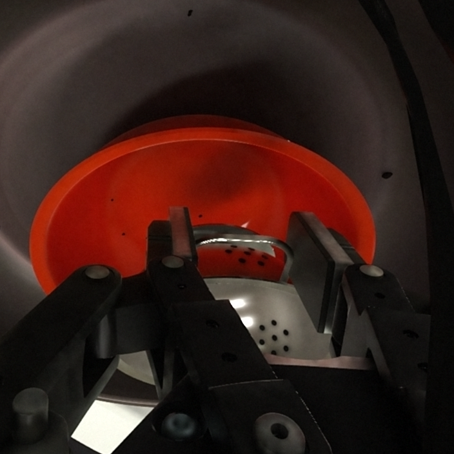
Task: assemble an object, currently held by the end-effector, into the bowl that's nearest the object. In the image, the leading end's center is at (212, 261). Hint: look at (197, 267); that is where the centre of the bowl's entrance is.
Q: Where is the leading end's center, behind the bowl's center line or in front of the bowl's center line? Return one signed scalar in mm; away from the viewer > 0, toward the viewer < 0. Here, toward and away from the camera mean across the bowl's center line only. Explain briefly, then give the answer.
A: Leading end at (212, 261), bowl at (197, 267)
Gap along the axis ≈ 3.4 mm
Pushed straight in, it lands at (211, 255)
Its miss has a component of 10.8 px toward the viewer
Scale that way ≈ 1.39 px/mm
Offset = 10.8 / 1.39 = 7.8 mm
Answer: -7.8
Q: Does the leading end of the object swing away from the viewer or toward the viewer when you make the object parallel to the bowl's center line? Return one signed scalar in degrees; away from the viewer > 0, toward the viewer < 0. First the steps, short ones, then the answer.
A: Leading end at (212, 261)
10 mm back along its center line: (213, 280)
If it were straight, that would be at (214, 278)
The difference has a component of 1.5 px away from the viewer
At about 1.42 px/mm, that's 1.5 / 1.42 = 1.1 mm
Its tail end leans asin(1.1 / 10) = 6° that way, so its leading end points toward the viewer
Answer: +6
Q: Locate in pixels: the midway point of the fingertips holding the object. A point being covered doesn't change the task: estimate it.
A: (234, 234)
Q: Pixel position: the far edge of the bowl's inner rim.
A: (206, 353)
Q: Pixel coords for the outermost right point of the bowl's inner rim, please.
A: (364, 257)
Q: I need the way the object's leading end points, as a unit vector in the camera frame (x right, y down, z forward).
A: [0.05, -0.69, 0.72]
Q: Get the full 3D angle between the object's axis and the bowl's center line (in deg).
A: 6
